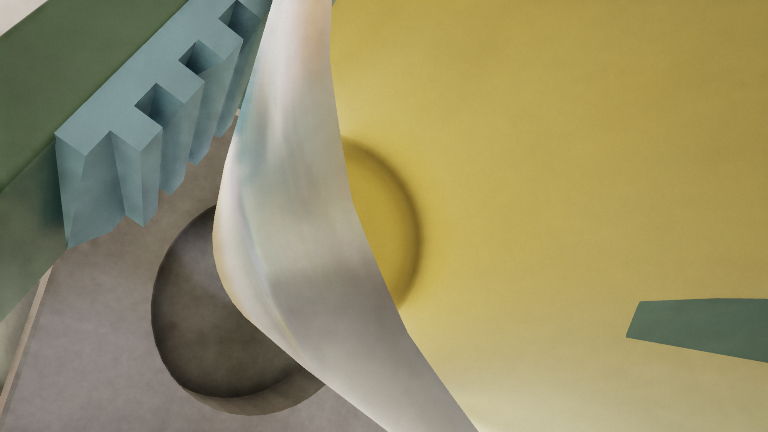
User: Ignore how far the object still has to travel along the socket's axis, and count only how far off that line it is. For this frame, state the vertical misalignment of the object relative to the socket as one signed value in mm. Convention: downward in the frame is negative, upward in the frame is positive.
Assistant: +18 mm
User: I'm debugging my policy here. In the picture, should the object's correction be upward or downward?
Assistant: Downward
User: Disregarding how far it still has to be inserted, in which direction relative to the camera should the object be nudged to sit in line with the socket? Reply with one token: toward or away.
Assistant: toward
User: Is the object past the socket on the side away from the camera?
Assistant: Yes
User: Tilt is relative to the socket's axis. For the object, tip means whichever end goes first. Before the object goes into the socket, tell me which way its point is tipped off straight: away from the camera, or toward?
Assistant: Away
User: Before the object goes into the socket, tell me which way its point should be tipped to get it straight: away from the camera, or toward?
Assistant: Toward
